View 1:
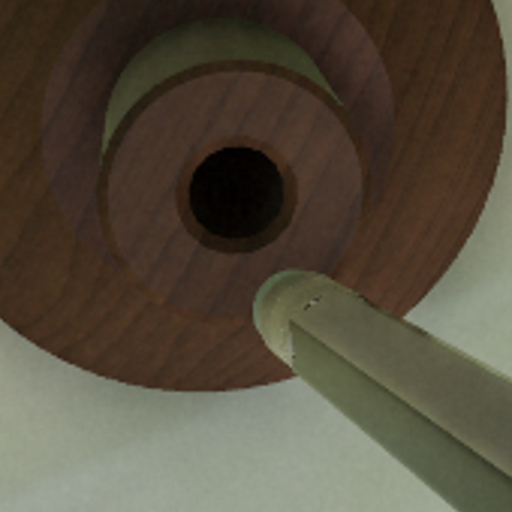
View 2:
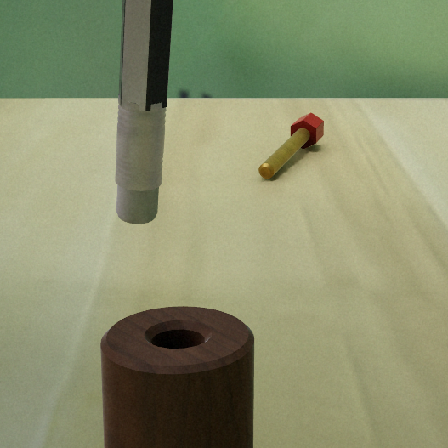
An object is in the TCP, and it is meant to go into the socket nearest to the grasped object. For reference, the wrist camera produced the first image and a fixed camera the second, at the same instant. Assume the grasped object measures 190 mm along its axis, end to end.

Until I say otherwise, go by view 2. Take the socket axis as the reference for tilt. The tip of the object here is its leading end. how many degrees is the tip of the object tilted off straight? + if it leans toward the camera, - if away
-9°
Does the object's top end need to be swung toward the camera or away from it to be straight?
The top end needs to be swung away from the camera.
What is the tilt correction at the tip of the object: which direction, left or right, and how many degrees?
Right, 4°
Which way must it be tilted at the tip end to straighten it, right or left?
right
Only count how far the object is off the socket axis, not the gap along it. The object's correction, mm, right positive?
6 mm
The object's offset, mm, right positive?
-6 mm
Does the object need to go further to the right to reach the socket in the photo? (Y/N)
Y
